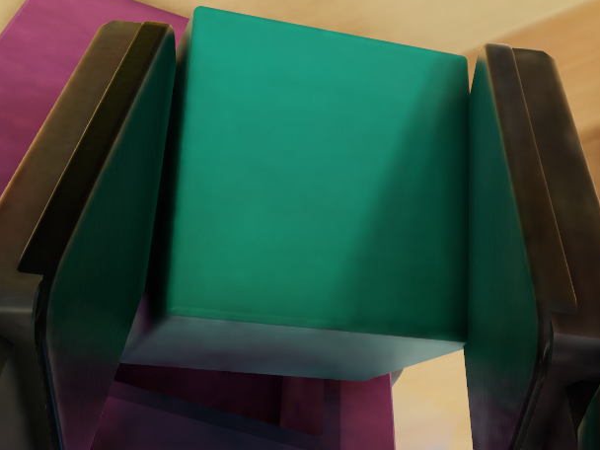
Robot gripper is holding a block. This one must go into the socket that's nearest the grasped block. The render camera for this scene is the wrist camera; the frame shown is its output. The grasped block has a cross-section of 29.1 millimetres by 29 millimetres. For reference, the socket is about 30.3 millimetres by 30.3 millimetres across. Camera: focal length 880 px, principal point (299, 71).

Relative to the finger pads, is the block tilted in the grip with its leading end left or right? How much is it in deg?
Left, 17°

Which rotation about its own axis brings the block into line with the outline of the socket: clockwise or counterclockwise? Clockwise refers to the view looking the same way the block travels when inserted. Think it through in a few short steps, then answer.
Across its leading end, its midline runs from (130, 232) to (364, 259)
Matched to the socket, that would run from (136, 207) to (361, 283)
So it's rolled about 12° counterclockwise
So: Clockwise

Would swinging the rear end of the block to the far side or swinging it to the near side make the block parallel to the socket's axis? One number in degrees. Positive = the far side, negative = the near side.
31

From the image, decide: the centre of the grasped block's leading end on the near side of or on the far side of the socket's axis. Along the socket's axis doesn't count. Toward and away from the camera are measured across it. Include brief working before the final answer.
Leading end at (251, 246), socket at (209, 301)
Gap along the axis ≈ 8.9 mm
Pushed straight in, it lands at (229, 298)
Its miss has a component of 11.0 px to the far side
Scale that way ≈ 5.76 px/mm
Offset = 11.0 / 5.76 = 1.9 mm
So: Far side

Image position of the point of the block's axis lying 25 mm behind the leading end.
(322, 181)

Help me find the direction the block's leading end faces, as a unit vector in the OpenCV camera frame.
[-0.32, 0.42, 0.85]

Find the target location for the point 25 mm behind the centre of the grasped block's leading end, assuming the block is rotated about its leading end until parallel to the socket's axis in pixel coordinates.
(324, 76)
